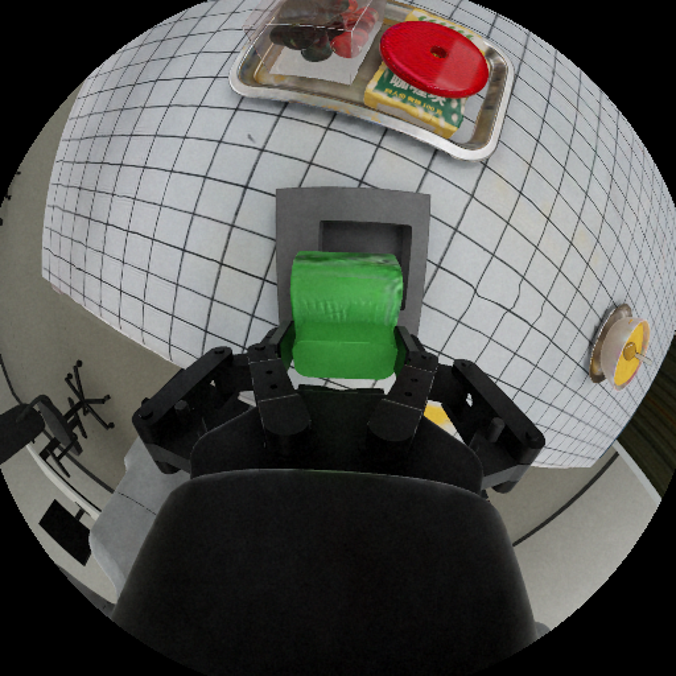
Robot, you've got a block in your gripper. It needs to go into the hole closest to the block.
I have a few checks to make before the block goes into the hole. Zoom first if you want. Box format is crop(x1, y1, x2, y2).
crop(260, 170, 470, 380)
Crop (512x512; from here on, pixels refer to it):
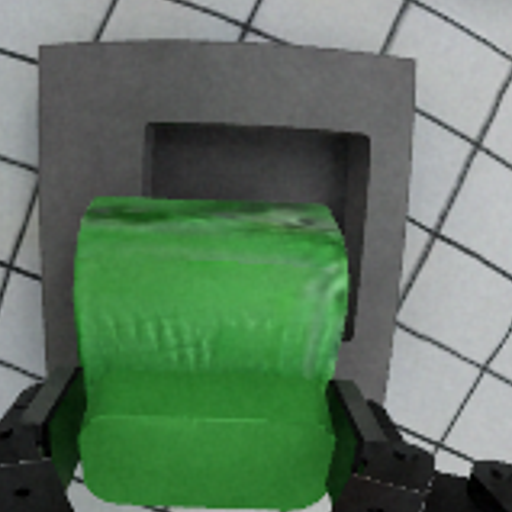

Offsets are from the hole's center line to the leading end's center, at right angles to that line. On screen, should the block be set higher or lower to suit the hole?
higher

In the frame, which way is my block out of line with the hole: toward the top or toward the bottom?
bottom

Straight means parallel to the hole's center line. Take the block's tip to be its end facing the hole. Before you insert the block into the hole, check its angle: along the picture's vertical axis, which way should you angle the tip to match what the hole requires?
Down

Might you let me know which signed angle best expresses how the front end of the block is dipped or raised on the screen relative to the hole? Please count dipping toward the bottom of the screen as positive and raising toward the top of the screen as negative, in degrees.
-13.1°

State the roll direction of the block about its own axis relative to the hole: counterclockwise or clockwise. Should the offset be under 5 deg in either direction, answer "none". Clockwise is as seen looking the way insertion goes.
none

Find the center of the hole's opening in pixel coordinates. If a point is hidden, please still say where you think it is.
(254, 235)

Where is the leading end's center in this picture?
(205, 300)

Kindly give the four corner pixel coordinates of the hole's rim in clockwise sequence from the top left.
(142, 122), (371, 134), (354, 345), (141, 337)

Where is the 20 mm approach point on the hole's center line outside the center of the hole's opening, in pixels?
(259, 244)

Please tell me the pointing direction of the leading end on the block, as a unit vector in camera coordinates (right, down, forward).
[0.04, -0.60, 0.80]

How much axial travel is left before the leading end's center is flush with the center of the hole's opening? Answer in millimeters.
Hard to tell from nearly end-on: probably 9 to 29 mm. A look from the side would help.

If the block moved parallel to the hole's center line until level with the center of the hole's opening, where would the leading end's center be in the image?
(206, 291)
